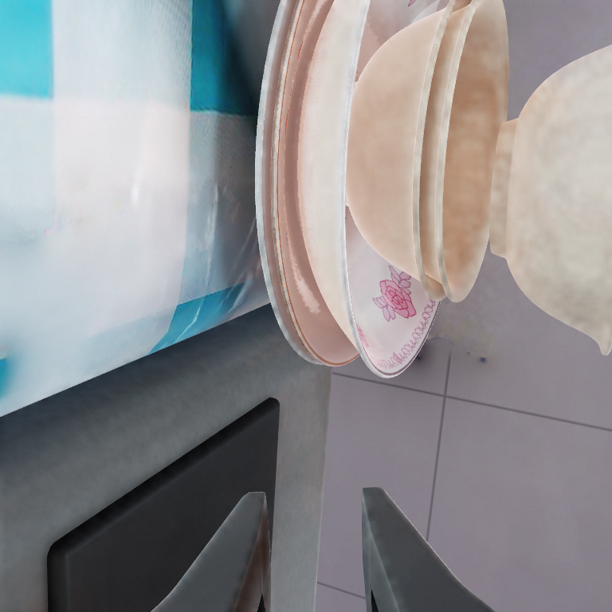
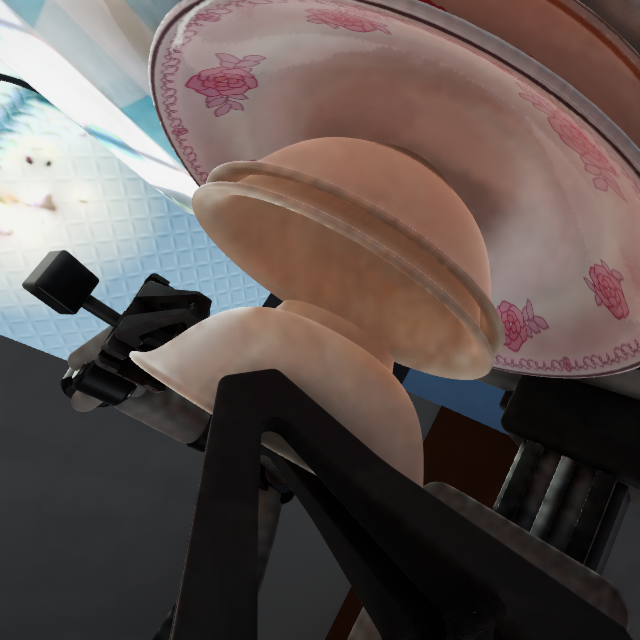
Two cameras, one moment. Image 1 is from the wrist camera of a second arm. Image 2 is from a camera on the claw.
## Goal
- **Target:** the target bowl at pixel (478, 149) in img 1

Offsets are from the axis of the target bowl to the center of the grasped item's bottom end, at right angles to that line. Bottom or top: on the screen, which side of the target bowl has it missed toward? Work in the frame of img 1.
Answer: bottom

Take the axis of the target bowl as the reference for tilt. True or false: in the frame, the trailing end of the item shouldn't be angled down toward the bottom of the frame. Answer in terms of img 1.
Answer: False

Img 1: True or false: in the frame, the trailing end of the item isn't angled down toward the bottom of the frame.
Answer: True

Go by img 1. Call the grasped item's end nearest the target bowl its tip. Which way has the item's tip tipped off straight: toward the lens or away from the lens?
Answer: Toward the lens, by 4°.

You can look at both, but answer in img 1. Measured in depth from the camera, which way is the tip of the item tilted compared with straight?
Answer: Toward the camera

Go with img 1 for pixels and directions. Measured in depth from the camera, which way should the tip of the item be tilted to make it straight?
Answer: Away from the camera
